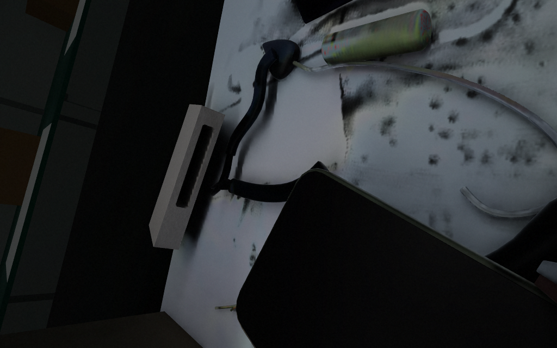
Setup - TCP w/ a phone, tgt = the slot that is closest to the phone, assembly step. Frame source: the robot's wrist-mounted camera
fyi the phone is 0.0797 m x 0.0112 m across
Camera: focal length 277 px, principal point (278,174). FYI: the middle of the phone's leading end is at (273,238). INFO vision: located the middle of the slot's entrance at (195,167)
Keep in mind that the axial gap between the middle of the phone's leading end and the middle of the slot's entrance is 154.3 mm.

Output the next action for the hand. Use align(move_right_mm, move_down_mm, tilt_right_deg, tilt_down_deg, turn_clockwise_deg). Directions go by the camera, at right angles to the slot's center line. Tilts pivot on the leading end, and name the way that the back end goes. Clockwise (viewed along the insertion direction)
align(-1.6, -1.2, -10, -12, -3)
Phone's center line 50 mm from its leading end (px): (359,322)
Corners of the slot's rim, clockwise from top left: (203,123), (215,128), (188,208), (175,206)
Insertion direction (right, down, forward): [-0.48, -0.23, 0.85]
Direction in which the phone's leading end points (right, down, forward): [-0.60, -0.41, 0.68]
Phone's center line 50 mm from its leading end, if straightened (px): (347,307)
